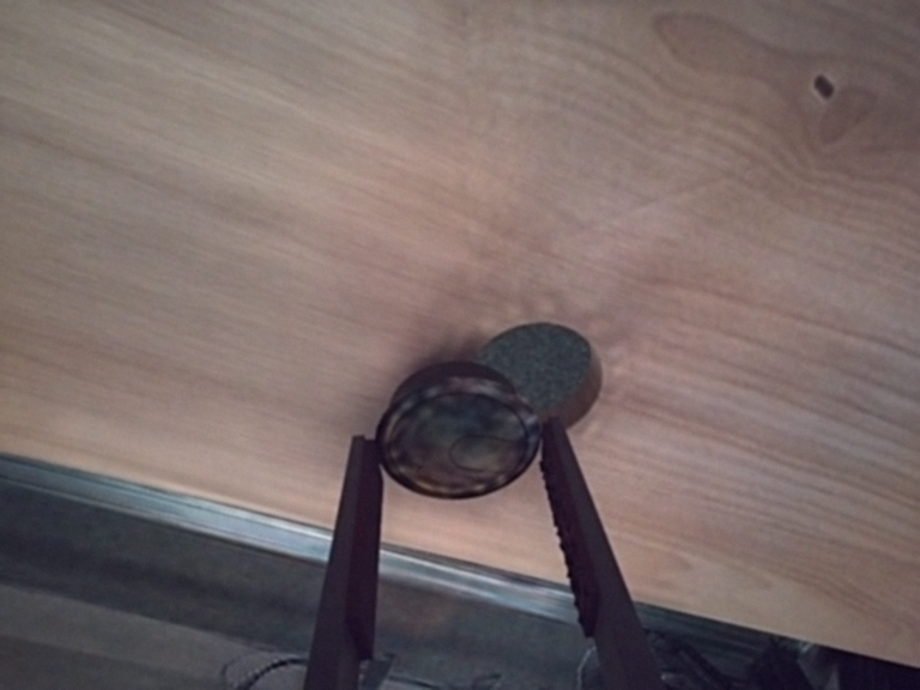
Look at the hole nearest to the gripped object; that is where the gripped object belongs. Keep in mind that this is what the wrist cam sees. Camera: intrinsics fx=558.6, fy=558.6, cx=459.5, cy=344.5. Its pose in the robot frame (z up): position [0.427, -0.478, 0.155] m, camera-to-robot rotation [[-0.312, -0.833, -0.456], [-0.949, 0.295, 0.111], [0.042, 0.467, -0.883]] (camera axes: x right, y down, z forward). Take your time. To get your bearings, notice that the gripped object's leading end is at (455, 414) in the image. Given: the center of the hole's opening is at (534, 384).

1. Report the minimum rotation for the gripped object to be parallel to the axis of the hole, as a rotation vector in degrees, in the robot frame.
[1, 6, 0]
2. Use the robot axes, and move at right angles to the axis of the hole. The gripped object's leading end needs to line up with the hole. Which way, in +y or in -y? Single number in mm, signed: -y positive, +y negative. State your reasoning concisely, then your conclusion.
Move right ≈ 27.0 mm, along [-0.14, -0.99, 0.00]
Move away from the camera ≈ 0.1 mm, along [-0.99, 0.14, 0.00]
y: 27.0 × -0.99 + 0.1 × 0.14 = -26.7 mm
Final answer: 26.7
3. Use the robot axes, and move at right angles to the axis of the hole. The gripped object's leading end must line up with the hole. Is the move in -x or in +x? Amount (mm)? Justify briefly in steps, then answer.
Move right ≈ 27.0 mm, along [-0.14, -0.99, 0.00]
Move away from the camera ≈ 0.1 mm, along [-0.99, 0.14, 0.00]
x: 27.0 × -0.14 + 0.1 × -0.99 = -3.9 mm
Final answer: -x, 3.9 mm
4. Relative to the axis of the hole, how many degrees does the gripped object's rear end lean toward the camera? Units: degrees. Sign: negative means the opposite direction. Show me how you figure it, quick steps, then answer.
Leading end at (455, 414)
10 mm back along its center line: (456, 436)
If it were straight, that would be at (456, 433)
The difference has a component of 3.1 px away from the camera
At about 2.7 px/mm, that's 3.1 / 2.7 = 1.1 mm
Its rear end leans asin(1.1 / 10) = 6° that way, so its leading end points toward the camera
Final answer: -6
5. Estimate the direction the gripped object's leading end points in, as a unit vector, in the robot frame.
[0.11, -0.02, -0.99]
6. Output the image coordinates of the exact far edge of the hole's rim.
(542, 438)
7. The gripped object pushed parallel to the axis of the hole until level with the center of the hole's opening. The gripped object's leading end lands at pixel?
(454, 398)
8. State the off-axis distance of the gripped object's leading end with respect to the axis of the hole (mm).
27.0 mm
